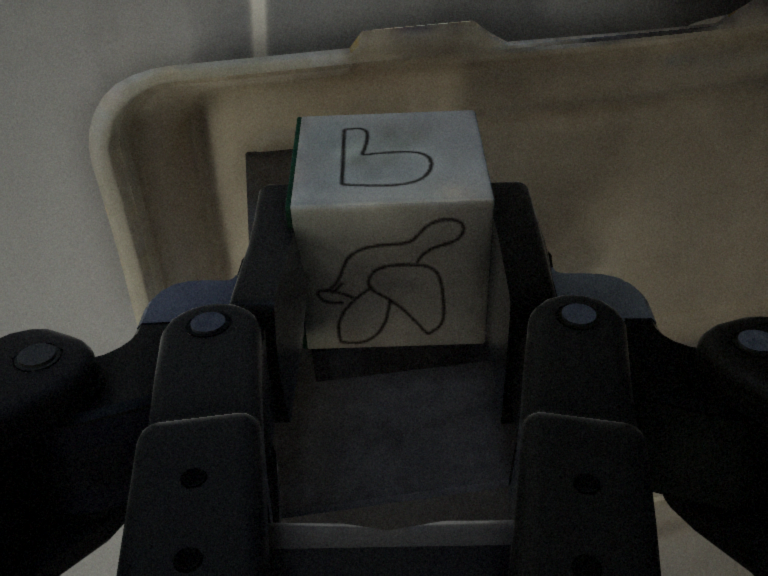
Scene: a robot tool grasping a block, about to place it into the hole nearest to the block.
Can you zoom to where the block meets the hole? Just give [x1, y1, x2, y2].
[210, 120, 560, 470]
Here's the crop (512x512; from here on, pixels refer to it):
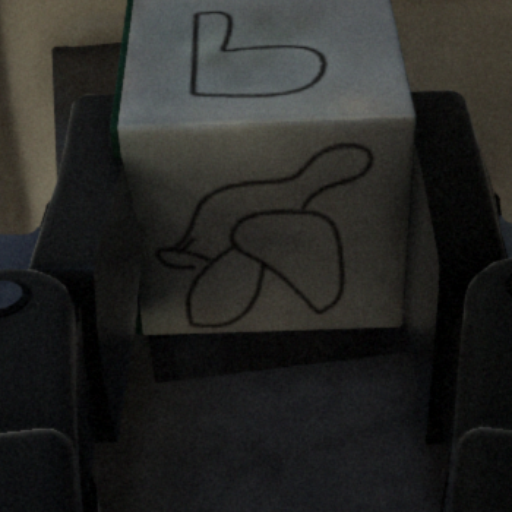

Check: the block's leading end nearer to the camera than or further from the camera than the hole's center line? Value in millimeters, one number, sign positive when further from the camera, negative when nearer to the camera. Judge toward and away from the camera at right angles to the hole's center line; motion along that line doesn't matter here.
-0.4

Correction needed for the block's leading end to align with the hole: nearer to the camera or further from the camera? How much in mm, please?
0.4 mm further

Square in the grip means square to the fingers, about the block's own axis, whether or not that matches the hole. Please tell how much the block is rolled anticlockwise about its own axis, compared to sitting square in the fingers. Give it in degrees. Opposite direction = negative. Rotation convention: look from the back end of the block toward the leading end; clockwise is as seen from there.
0.8

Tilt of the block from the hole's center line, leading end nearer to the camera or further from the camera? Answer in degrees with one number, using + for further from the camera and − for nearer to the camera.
4.4

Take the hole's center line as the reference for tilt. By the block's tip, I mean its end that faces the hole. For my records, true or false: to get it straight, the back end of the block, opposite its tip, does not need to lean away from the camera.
False

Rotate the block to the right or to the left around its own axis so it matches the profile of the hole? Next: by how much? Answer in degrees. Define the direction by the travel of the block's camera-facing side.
8.8 degrees right

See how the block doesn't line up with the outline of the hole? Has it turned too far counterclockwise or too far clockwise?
clockwise
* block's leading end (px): (266, 254)
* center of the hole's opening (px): (268, 291)
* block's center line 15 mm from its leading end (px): (262, 157)
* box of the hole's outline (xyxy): [133, 215, 422, 383]
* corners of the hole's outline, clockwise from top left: (133, 240), (365, 215), (422, 350), (151, 383)
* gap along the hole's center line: 6.2 mm
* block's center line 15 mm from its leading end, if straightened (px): (264, 151)
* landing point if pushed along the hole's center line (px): (267, 293)
